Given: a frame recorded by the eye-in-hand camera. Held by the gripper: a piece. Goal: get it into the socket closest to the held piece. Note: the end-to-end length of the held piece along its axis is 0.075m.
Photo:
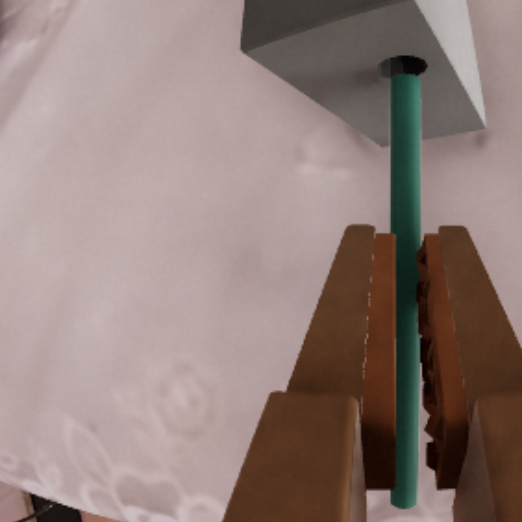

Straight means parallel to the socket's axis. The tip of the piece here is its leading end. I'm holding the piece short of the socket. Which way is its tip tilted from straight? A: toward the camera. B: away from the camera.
A

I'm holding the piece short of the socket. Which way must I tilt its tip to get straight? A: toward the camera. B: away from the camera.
B

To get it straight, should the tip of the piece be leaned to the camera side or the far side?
Lean it 8° to the far side.

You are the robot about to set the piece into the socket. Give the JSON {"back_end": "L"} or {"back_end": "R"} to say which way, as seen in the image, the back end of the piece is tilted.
{"back_end": "L"}
